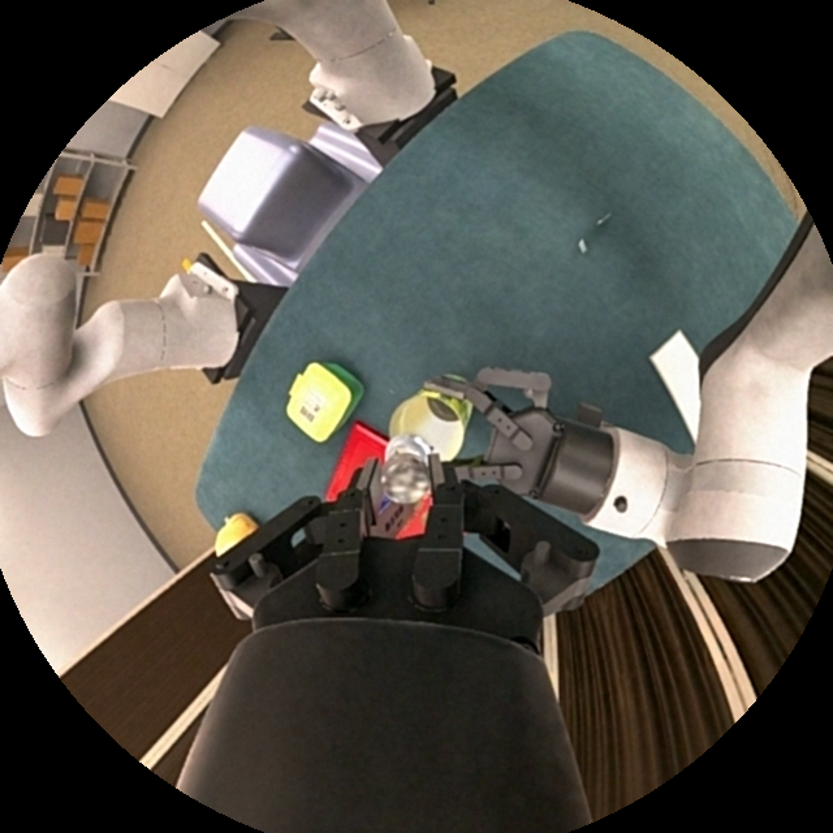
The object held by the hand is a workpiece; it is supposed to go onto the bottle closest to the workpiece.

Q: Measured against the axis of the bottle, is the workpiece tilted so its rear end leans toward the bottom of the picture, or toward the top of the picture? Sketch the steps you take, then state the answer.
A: Leading end at x=405, y=473
10 mm back along its center line: x=405, y=482
If it were straight, that would be at x=400, y=480
The difference has a component of 1.7 px toward the bottom of the picture
At about 1.58 px/mm, that's 1.7 / 1.58 = 1.1 mm
Its rear end leans asin(1.1 / 10) = 6° that way, so its leading end points toward the top of the picture
Answer: down
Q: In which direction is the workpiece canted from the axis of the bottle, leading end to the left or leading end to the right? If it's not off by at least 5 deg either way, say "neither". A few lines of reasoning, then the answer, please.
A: Leading end at x=405, y=473
10 mm back along its center line: x=405, y=482
If it were straight, that would be at x=400, y=480
The difference has a component of 4.7 px to the right
At about 1.72 px/mm, that's 4.7 / 1.72 = 2.7 mm
Its rear end leans asin(2.7 / 10) = 16° that way, so its leading end points to the left
Answer: left
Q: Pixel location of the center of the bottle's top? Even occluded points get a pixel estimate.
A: x=403, y=463
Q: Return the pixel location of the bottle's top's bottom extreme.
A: x=404, y=481
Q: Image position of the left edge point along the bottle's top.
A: x=385, y=461
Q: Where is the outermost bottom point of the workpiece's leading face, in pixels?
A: x=405, y=492
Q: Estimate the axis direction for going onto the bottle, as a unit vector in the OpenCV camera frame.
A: [0.26, -0.25, 0.93]
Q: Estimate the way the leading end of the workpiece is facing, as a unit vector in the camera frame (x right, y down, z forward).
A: [-0.02, -0.36, 0.93]
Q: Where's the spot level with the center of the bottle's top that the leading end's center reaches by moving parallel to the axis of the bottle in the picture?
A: x=411, y=464
